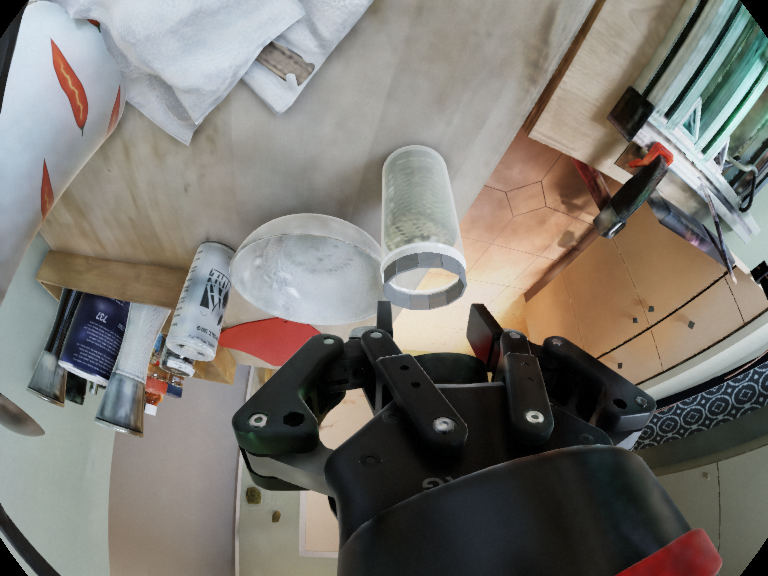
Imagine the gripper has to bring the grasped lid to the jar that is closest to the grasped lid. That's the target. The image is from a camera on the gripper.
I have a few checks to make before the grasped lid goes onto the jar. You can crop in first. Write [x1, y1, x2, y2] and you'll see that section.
[340, 220, 550, 430]
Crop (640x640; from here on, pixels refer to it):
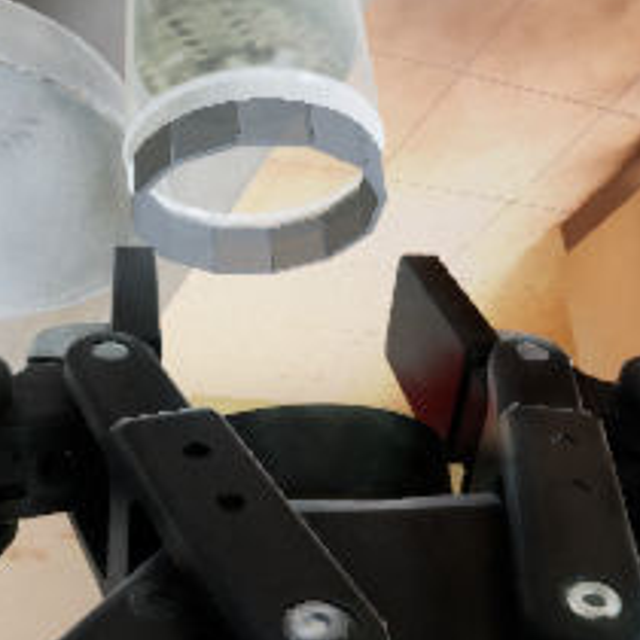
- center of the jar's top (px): (258, 214)
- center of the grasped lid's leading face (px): (290, 475)
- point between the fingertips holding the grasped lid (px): (271, 295)
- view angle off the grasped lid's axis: 67.1°
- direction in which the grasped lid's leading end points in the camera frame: [0.01, -0.77, 0.63]
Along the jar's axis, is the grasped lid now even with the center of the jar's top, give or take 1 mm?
no
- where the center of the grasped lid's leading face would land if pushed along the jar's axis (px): (274, 237)
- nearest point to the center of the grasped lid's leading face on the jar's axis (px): (273, 462)
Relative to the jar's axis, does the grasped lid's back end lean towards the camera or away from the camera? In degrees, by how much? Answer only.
7.3° towards
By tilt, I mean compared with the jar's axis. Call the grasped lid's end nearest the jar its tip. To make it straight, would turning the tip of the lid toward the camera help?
Yes
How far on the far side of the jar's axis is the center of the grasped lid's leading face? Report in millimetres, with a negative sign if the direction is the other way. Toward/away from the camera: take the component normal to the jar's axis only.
8
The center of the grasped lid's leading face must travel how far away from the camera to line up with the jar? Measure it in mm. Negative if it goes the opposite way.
-8
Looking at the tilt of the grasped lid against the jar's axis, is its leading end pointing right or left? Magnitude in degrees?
1.0° left
